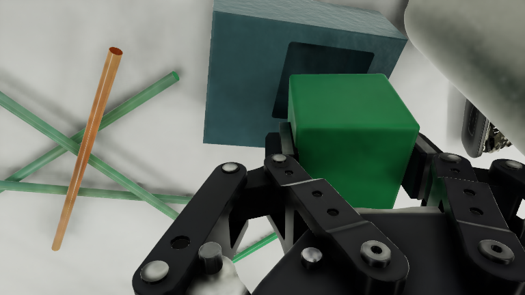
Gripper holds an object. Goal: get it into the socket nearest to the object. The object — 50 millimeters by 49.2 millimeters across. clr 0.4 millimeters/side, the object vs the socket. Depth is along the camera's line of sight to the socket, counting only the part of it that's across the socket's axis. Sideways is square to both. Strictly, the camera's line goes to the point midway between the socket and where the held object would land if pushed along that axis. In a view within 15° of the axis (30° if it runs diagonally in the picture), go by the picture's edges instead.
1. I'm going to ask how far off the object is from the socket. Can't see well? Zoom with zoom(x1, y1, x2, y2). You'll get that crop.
zoom(180, 0, 450, 270)
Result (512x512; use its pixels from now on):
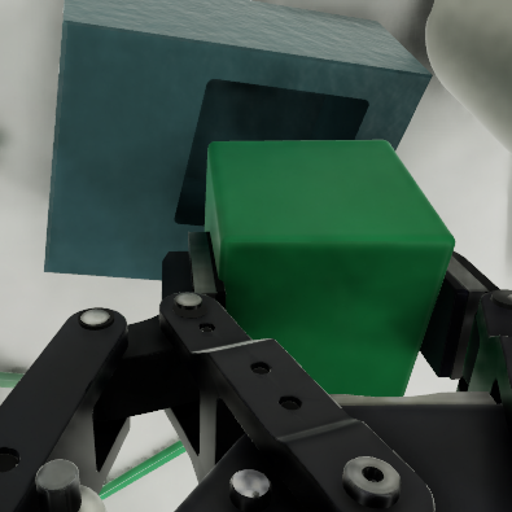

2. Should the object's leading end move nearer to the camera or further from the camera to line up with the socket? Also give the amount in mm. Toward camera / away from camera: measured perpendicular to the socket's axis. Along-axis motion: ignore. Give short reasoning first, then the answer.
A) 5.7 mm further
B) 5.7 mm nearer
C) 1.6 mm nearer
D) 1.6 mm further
Leading end at (287, 216), socket at (266, 165)
Gap along the axis ≈ 20.6 mm
Pushed straight in, it lands at (271, 179)
Its miss has a component of 14.6 px further from the camera
Scale that way ≈ 2.57 px/mm
Offset = 14.6 / 2.57 = 5.7 mm
Answer: B

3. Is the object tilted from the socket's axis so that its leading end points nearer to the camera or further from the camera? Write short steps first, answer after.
If it were straight, the object would be seen about 40° from end-on
It's seen about 33° from end-on
Its tail end leans 40 - 33 = 7° nearer to the camera, so its leading end points further from the camera
Answer: Further

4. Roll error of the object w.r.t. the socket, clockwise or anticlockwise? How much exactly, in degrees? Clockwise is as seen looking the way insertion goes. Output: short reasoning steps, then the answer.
Across its leading end, its midline runs from (204, 217) to (370, 216)
Matched to the socket, that would run from (206, 204) to (366, 229)
So it's rolled about 11° anticlockwise
Answer: Anticlockwise, 11 degrees

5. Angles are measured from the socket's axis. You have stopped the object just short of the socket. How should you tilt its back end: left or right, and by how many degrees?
Right, 3°

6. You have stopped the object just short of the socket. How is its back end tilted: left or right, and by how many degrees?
Left, 3°

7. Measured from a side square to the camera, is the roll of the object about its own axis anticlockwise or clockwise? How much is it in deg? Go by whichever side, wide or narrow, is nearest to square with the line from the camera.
Clockwise, 21 degrees

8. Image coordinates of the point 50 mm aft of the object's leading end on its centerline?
(322, 330)

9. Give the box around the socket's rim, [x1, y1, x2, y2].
[173, 77, 371, 236]

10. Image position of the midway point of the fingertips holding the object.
(295, 260)

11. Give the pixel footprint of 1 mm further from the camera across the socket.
2.6

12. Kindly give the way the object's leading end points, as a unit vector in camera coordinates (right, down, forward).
[0.01, -0.61, 0.79]

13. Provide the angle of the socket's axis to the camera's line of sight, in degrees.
35 degrees

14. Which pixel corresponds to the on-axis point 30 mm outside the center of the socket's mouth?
(290, 222)

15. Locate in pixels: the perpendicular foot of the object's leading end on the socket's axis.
(282, 202)

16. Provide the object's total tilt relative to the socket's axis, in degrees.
7 degrees
